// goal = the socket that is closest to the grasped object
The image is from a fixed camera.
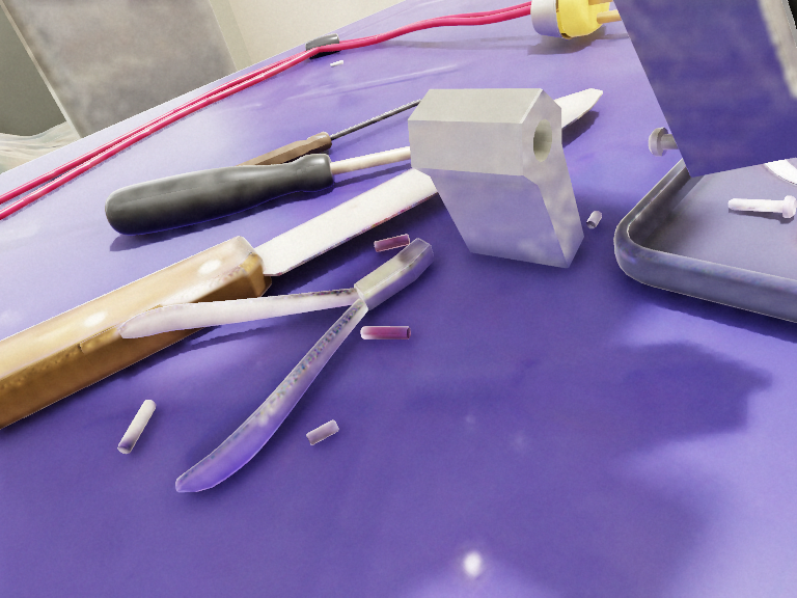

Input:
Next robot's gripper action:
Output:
Tilt the grasped object's rear end 3.0 degrees down in the image and 9.4 degrees farther from the camera, pivoting on its leading end. Move the grasped object 7.2 mm farther from the camera. Then guide it straight in.
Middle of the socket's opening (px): (542, 140)
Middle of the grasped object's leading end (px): (652, 142)
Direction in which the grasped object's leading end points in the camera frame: [-0.68, -0.16, 0.72]
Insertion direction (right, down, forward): [-0.79, -0.18, 0.59]
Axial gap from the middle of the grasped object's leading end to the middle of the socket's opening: 25.8 mm
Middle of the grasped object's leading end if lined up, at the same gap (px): (664, 146)
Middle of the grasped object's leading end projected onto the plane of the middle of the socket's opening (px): (527, 136)
